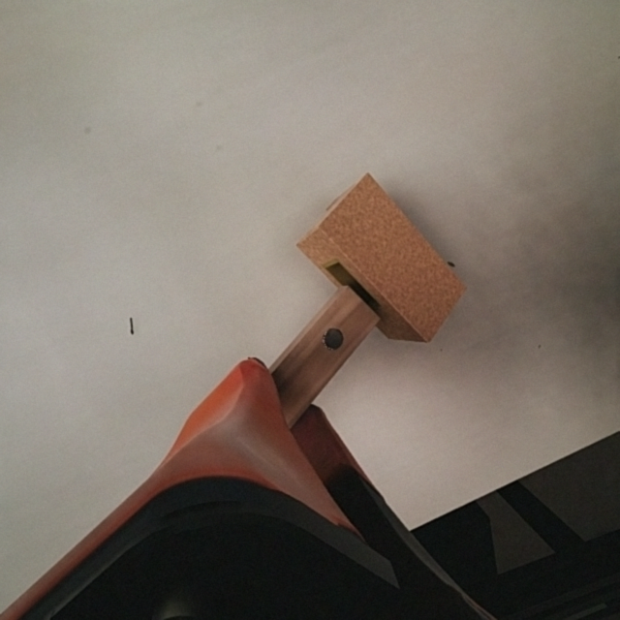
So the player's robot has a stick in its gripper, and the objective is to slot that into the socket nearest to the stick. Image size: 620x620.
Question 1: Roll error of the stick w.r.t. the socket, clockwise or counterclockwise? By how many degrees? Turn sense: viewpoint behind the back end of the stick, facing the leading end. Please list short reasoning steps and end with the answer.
Across its leading end, its midline runs from (344, 285) to (376, 317)
Matched to the socket, that would run from (344, 285) to (376, 317)
So it's rolled about 0°
Answer: 0°
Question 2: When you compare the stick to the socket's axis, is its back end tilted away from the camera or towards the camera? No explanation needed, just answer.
Away
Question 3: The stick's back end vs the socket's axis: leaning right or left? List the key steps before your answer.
Leading end at (360, 301)
30 mm back along its center line: (307, 364)
If it were straight, that would be at (309, 366)
The difference has a component of 2.6 px left
At about 2.92 px/mm, that's 2.6 / 2.92 = 0.9 mm
Its back end leans asin(0.9 / 30) = 2° that way, so its leading end points right
Answer: Left
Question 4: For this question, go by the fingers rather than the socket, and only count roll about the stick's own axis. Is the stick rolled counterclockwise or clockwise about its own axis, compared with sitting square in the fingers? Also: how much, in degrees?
Counterclockwise, 6°
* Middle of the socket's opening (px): (352, 286)
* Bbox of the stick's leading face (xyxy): [340, 284, 381, 318]
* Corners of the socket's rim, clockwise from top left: (325, 268), (338, 262), (381, 306), (364, 308)
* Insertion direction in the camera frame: [0.62, -0.74, 0.25]
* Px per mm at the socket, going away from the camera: 1.1
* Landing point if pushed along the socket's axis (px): (363, 298)
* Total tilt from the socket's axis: 5°
